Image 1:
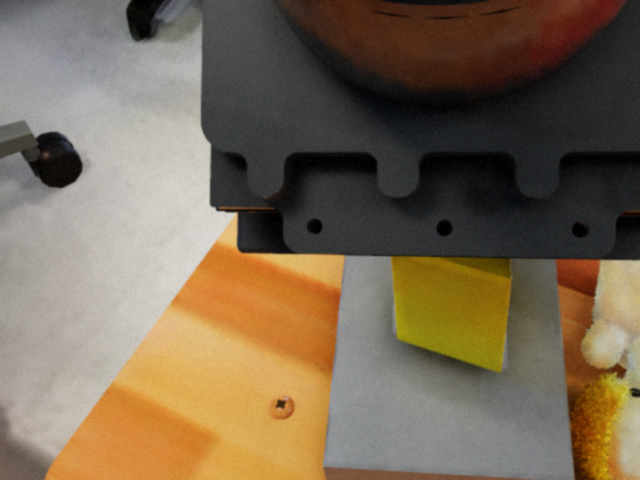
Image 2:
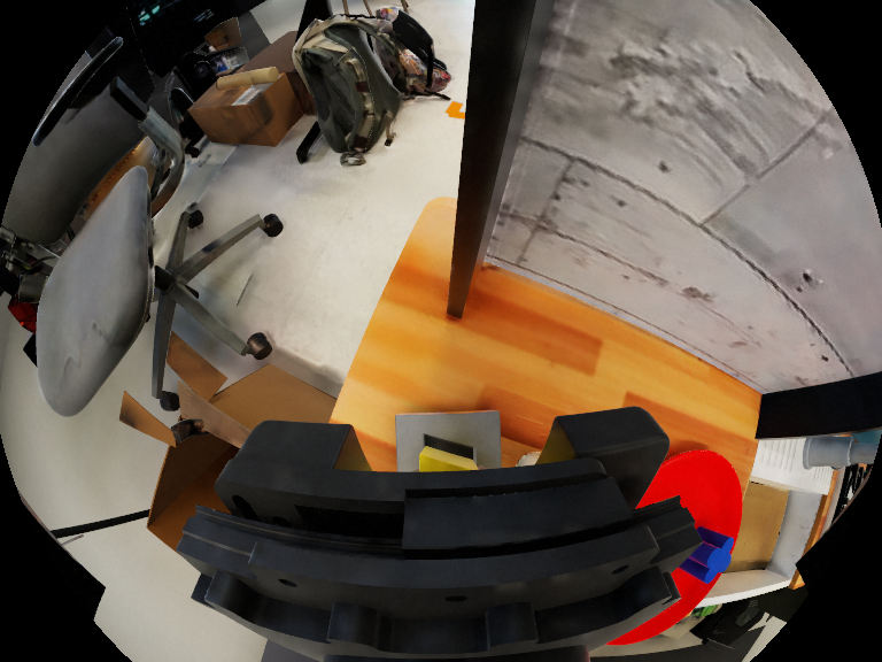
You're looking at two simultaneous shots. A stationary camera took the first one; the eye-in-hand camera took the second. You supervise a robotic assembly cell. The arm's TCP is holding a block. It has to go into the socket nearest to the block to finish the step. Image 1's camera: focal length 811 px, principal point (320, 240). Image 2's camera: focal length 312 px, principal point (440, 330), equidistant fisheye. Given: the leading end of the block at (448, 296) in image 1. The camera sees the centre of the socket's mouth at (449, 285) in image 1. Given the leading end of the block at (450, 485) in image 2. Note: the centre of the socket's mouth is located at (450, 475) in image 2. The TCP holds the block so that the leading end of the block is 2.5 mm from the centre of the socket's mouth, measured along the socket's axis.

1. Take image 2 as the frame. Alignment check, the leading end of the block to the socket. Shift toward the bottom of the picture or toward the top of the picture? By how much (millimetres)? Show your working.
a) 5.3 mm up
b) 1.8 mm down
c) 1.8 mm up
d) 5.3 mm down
Leading end at (450, 485), socket at (450, 475)
Gap along the axis ≈ 2.5 mm
Pushed straight in, it lands at (450, 484)
Its miss has a component of 8.6 px toward the bottom of the picture
Scale that way ≈ 1.62 px/mm
Offset = 8.6 / 1.62 = 5.3 mm
Final answer: a
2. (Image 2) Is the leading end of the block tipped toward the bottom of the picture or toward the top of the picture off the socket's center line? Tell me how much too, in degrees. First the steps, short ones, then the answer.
Leading end at (450, 485)
10 mm back along its center line: (450, 489)
If it were straight, that would be at (450, 490)
The difference has a component of 0.9 px toward the top of the picture
At about 1.71 px/mm, that's 0.9 / 1.71 = 0.5 mm
Its back end leans asin(0.5 / 10) = 3° that way, so its leading end points toward the bottom of the picture
Final answer: down, 3°
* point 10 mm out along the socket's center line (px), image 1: (449, 265)
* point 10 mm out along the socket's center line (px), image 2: (450, 480)
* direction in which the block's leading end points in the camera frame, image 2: [0.02, 0.27, 0.96]
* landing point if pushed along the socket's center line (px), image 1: (448, 301)
